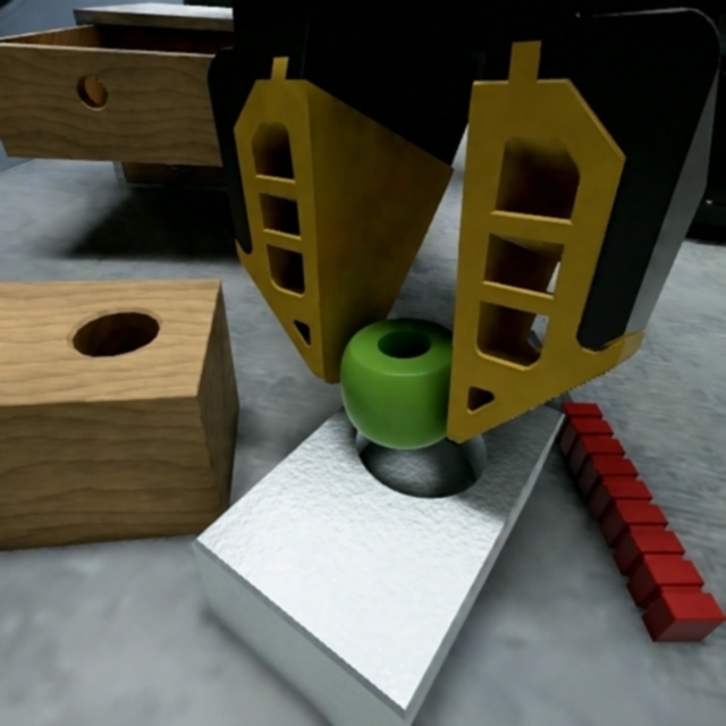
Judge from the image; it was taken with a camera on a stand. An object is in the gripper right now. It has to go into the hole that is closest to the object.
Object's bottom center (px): (404, 414)
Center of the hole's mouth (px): (421, 443)
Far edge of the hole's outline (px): (427, 400)
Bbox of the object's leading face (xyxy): [351, 382, 459, 453]
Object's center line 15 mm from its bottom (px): (404, 361)
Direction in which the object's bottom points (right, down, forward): [0.06, 0.83, 0.56]
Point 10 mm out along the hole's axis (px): (426, 413)
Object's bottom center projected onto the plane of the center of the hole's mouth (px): (401, 434)
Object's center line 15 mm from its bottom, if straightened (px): (412, 364)
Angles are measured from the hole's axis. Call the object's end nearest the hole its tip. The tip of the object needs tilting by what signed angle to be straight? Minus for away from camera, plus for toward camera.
-3.1°
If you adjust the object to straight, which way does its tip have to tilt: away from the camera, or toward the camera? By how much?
Away from the camera, 3.1 degrees
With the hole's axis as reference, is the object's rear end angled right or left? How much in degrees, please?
Left, 6.9°
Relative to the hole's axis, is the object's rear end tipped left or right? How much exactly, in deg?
Left, 6.9°
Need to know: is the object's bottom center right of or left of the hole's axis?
Left
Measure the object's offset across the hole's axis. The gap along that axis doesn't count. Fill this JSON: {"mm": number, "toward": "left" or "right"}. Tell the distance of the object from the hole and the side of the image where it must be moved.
{"mm": 5.0, "toward": "right"}
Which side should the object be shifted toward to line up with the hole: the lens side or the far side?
the lens side
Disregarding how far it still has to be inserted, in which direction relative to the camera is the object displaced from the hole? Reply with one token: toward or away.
away
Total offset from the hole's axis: 5.2 mm
